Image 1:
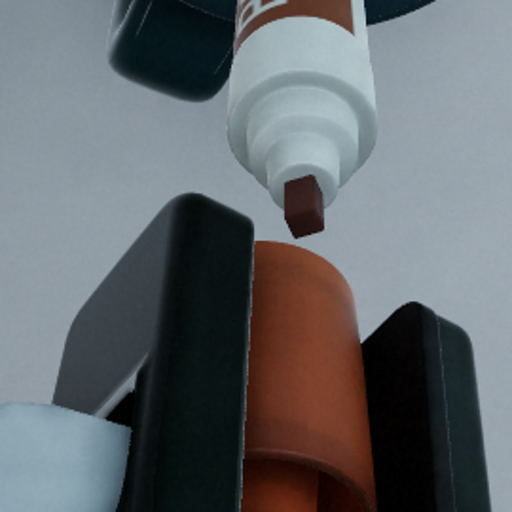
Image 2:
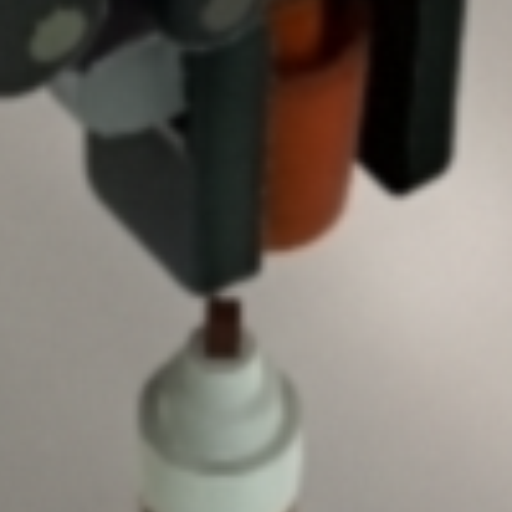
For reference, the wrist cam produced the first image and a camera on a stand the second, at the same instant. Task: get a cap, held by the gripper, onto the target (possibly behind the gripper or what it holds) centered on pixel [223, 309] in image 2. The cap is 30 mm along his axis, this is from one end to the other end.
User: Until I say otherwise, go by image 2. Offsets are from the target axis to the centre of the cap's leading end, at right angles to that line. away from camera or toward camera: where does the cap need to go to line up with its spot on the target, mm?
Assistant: toward camera, 3.4 mm
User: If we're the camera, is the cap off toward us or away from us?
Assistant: away from us
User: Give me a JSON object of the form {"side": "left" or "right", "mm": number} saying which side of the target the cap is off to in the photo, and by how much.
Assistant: {"side": "right", "mm": 3.3}
